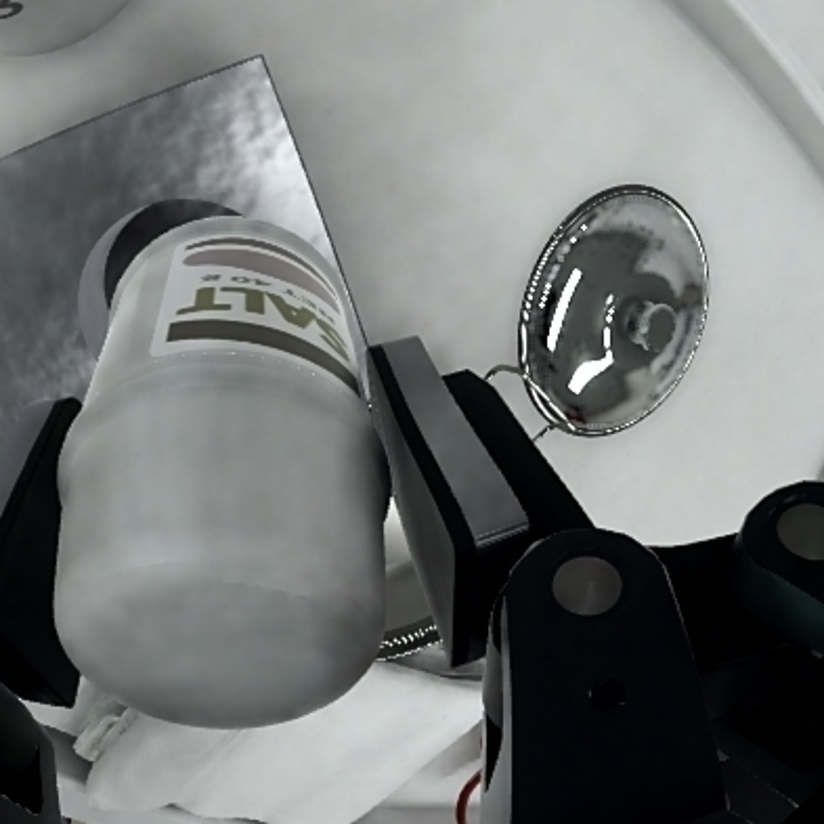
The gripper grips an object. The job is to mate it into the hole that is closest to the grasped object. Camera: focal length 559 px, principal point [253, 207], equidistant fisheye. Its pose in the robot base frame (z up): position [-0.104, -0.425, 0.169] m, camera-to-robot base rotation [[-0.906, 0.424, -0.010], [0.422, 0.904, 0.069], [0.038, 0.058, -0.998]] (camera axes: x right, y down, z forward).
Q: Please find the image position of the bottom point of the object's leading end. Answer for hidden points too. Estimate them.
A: [232, 434]
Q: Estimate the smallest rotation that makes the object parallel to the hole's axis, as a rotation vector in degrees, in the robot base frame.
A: [7, -5, 0]
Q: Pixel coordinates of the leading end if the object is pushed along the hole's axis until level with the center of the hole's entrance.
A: [230, 308]
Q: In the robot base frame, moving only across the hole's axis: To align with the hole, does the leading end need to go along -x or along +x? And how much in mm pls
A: +x, 9.4 mm
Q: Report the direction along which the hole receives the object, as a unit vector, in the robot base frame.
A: [0.00, 0.00, -1.00]
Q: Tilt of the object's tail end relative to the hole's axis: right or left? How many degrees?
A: left, 1.6 degrees
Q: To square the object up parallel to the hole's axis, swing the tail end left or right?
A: right
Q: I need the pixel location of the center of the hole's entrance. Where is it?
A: [185, 309]
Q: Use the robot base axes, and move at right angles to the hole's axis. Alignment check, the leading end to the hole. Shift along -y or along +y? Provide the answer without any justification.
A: -y
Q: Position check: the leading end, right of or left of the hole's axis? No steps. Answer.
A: right
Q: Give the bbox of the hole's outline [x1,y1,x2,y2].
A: [78, 199, 295, 410]
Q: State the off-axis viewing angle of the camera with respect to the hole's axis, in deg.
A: 14.6 degrees
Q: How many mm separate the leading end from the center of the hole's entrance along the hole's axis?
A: Unclear from nearly end-on: probably 18 to 31 mm. A look from the side would help.
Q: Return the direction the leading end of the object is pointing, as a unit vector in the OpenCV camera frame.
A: [-0.01, -0.20, 0.98]
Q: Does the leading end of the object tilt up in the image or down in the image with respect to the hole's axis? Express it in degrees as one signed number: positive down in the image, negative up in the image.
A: -8.0
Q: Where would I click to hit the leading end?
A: [230, 334]
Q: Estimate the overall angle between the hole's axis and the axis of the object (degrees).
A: 8.2 degrees
